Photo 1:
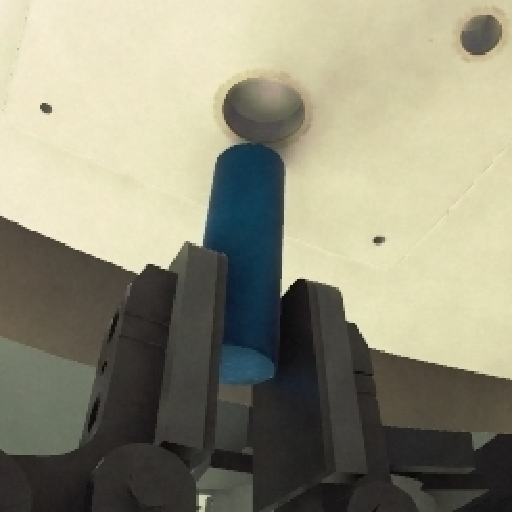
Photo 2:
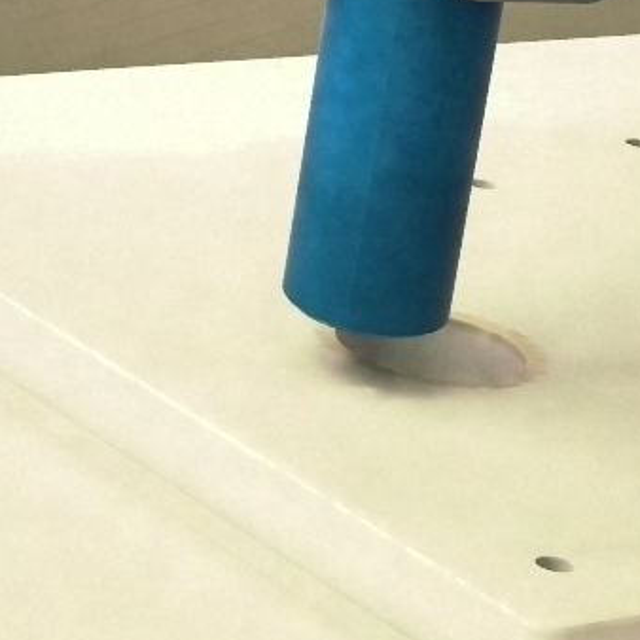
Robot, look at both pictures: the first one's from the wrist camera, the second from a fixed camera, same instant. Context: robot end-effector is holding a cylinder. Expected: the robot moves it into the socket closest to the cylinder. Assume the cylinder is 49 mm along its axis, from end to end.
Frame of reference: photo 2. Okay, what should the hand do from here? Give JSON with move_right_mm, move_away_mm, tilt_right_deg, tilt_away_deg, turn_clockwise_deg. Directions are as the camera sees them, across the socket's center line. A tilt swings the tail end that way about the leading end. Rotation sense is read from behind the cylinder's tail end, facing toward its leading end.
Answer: {"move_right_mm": 6.7, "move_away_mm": 9.6, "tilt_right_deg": 0, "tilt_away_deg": 2, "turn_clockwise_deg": 0}

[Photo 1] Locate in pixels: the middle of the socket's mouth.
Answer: (263, 111)

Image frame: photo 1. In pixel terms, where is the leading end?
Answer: (250, 168)

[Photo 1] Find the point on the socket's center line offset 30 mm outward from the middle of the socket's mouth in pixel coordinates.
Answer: (254, 210)

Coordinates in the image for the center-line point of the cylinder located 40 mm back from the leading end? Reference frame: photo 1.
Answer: (235, 322)

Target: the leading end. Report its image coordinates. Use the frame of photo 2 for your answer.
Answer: (364, 308)

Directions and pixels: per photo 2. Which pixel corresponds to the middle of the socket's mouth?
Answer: (431, 344)

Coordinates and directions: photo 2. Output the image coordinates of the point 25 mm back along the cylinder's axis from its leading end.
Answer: (408, 45)

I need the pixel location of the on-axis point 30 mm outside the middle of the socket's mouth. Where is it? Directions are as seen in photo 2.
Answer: (486, 34)

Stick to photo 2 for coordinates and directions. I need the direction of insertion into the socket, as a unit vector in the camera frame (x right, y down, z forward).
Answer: [-0.15, 0.91, 0.39]

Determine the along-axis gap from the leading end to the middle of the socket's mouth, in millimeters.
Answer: 5.7 mm

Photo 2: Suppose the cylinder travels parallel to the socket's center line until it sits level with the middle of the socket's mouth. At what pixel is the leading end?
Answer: (354, 366)

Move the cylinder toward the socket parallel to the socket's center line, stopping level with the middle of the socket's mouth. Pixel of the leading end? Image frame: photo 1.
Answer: (252, 152)
